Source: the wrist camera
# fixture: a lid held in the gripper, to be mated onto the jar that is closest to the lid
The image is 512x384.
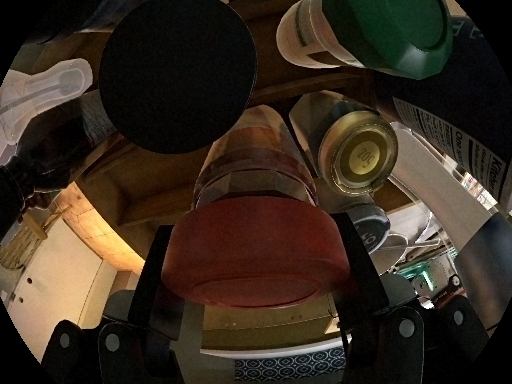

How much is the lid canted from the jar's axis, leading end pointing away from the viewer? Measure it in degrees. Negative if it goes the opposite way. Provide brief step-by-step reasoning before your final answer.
If it were straight, the lid would be seen about 55° from end-on
It's seen about 64° from end-on
Its tail end leans 64 - 55 = 9° away from the viewer, so its leading end points toward the viewer
=> -9
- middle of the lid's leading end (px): (255, 252)
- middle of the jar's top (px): (256, 244)
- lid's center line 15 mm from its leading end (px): (257, 296)
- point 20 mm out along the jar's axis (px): (258, 297)
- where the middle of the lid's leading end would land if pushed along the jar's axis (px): (255, 240)
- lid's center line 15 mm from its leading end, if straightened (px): (256, 294)
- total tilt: 8°
